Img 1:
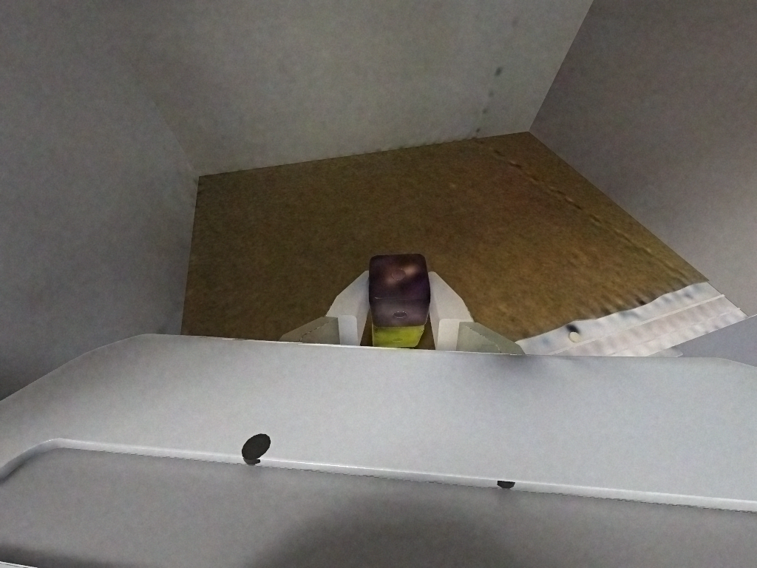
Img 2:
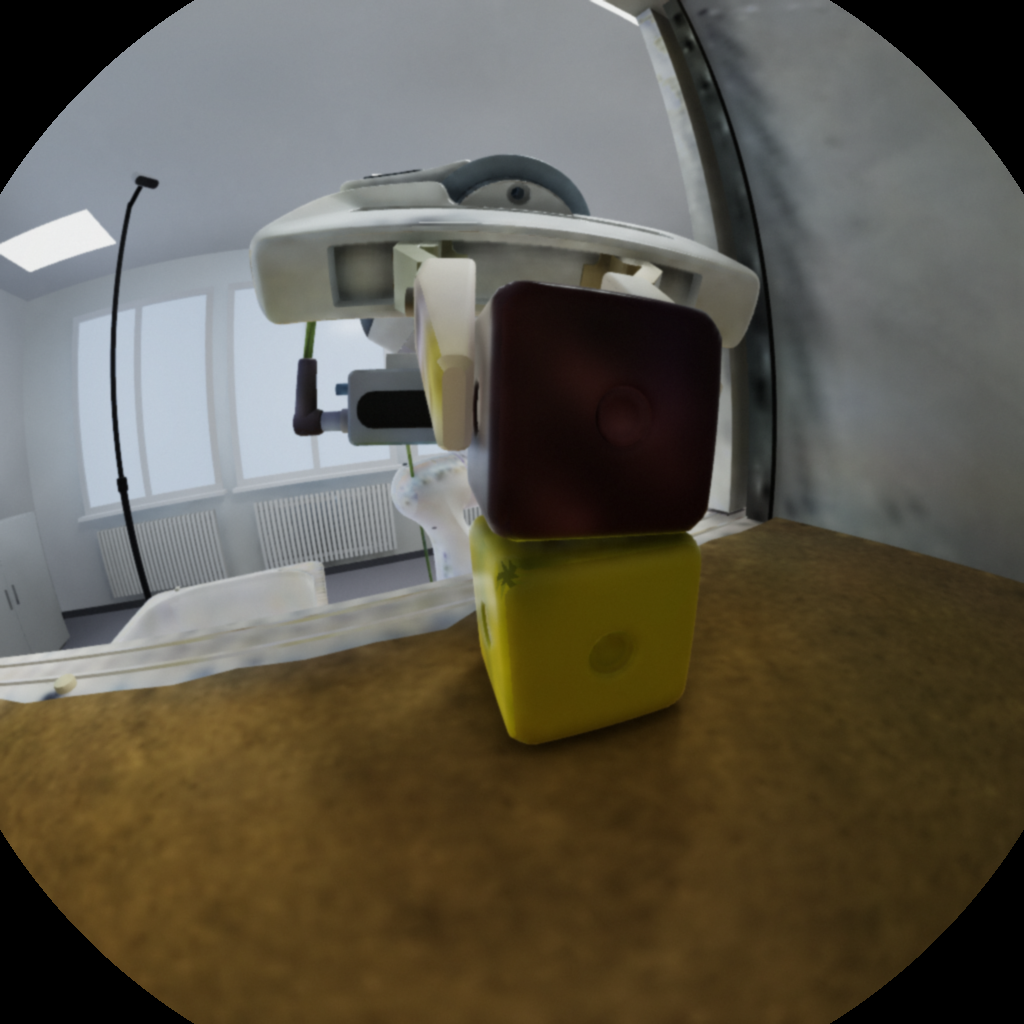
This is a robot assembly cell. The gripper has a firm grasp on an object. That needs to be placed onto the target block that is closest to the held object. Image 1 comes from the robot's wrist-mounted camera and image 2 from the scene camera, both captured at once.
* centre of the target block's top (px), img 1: (397, 307)
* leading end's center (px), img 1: (397, 305)
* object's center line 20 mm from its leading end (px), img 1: (398, 289)
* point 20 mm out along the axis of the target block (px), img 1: (399, 292)
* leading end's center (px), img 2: (573, 509)
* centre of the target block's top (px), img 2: (575, 521)
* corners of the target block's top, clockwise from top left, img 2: (471, 510), (614, 497), (705, 535), (505, 564)
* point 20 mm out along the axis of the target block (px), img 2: (572, 411)
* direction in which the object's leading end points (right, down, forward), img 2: [-0.03, 0.96, 0.27]
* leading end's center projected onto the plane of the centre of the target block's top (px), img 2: (573, 522)
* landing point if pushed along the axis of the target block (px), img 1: (397, 307)
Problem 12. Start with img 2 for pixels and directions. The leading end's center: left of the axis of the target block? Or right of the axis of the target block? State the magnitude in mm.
0.3 mm left
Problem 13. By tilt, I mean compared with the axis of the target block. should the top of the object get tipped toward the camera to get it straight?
no
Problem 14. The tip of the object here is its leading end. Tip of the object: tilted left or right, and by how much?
Left by 5°
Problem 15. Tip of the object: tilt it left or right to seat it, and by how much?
Right by 5°
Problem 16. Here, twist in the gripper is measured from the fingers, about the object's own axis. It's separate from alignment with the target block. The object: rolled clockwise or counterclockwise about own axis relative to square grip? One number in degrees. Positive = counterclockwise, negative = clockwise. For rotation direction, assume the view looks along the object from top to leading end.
+5
